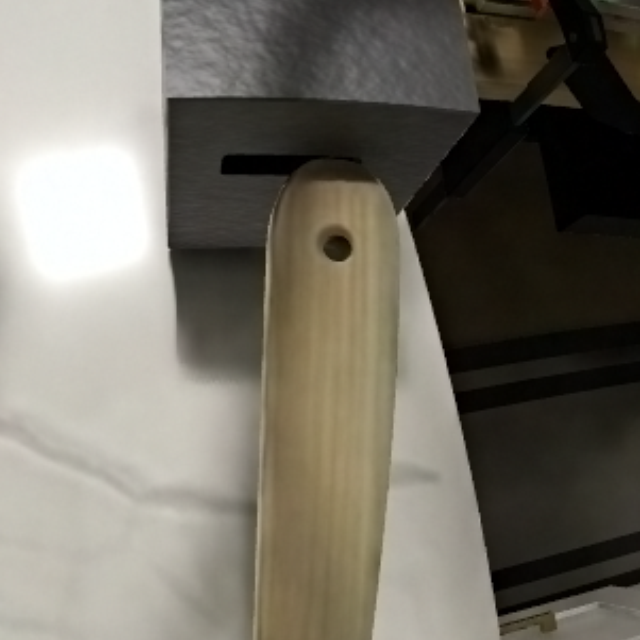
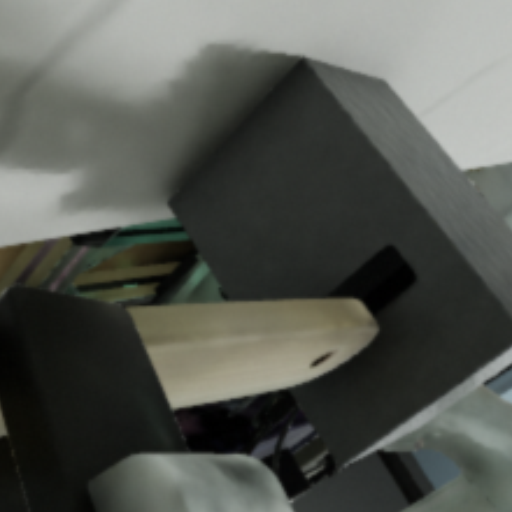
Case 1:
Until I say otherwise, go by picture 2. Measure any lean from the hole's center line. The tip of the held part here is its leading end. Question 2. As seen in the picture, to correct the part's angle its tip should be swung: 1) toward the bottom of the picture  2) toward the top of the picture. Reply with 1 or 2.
2
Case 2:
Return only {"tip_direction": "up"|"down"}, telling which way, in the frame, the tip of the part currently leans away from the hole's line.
{"tip_direction": "down"}
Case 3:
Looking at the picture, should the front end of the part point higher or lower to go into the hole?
higher
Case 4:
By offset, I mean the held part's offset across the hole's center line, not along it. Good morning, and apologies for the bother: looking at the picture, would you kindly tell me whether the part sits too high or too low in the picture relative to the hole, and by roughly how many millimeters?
Too low, by 10 mm
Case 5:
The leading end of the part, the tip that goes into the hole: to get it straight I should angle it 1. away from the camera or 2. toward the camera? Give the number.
2
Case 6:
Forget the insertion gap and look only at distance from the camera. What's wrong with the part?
Too far from the camera.
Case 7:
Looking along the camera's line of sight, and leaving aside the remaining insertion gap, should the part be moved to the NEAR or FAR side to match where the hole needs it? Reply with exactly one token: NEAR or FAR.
NEAR
